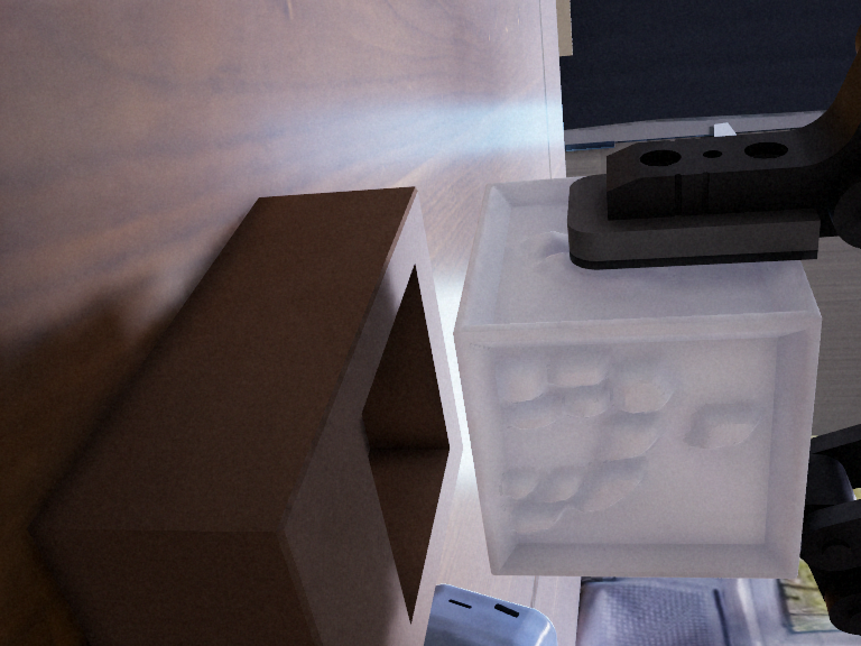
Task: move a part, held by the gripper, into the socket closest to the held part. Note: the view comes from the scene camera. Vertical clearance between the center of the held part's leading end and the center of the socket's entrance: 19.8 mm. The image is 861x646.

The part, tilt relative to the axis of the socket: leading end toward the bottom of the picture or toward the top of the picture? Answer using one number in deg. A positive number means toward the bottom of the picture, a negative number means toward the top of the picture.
1
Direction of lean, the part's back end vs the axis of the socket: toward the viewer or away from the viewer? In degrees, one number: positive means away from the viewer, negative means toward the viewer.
1
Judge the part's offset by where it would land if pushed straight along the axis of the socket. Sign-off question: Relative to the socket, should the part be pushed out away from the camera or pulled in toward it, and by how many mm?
Out away from the camera, 20.0 mm
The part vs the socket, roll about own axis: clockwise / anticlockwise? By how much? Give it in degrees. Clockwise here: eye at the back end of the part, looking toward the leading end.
Clockwise, 1°
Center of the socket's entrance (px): (413,437)
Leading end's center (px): (487,370)
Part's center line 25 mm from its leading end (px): (623,366)
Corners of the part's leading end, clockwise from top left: (485,182), (511,396), (490,577), (451,332)
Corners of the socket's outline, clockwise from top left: (415,261), (450,448), (410,626), (359,421)
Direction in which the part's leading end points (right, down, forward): [-0.98, 0.04, 0.20]
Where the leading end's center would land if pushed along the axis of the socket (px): (386,373)
